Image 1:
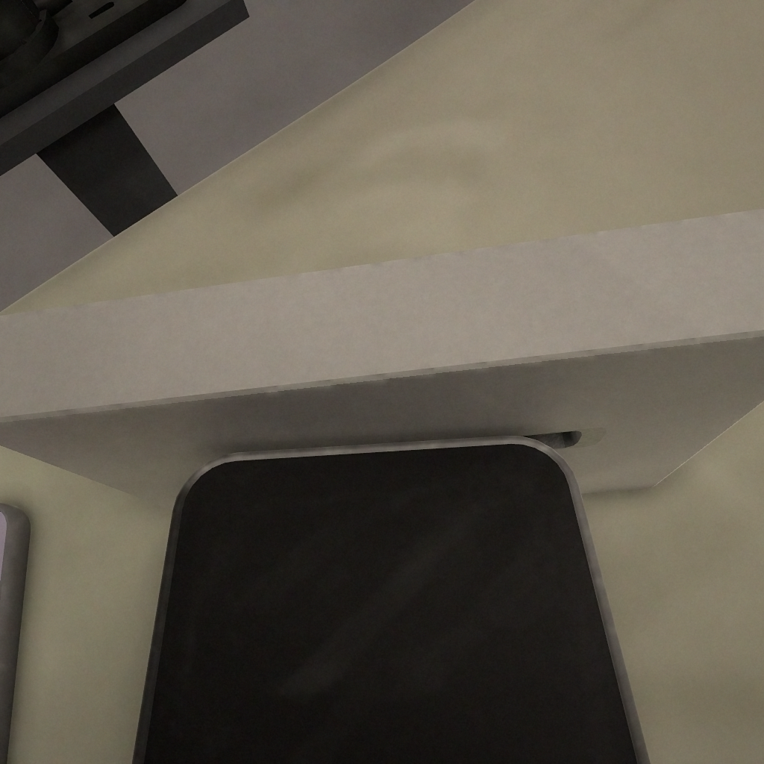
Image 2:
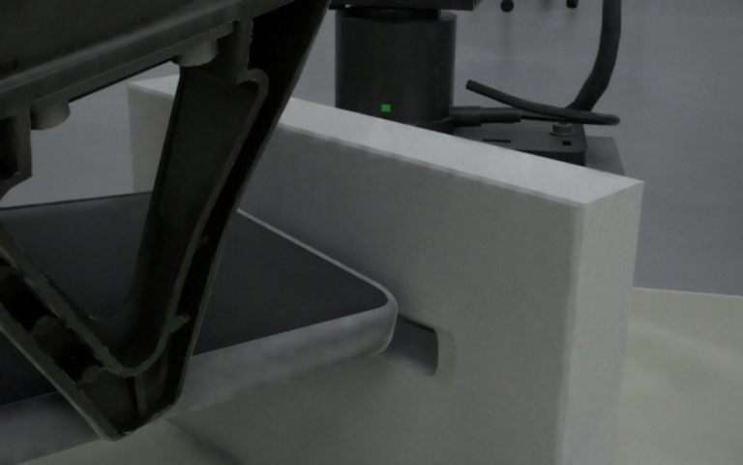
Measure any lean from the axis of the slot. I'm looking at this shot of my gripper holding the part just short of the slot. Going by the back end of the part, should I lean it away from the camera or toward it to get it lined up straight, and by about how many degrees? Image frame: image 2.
Away from the camera, 4.4°

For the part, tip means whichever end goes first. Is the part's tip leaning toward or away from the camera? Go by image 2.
It's leaning away from the camera.

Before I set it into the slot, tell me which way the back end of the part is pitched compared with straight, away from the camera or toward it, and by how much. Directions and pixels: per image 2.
Toward the camera by 4.4°

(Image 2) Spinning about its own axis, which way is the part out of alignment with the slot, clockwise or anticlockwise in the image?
It's out clockwise.

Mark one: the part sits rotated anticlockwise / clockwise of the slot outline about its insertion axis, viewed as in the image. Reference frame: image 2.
clockwise

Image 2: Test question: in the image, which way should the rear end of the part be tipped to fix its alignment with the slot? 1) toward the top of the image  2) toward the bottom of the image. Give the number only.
2

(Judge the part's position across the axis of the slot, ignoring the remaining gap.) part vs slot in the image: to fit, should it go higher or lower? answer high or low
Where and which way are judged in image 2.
low

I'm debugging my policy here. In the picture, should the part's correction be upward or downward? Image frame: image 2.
Downward
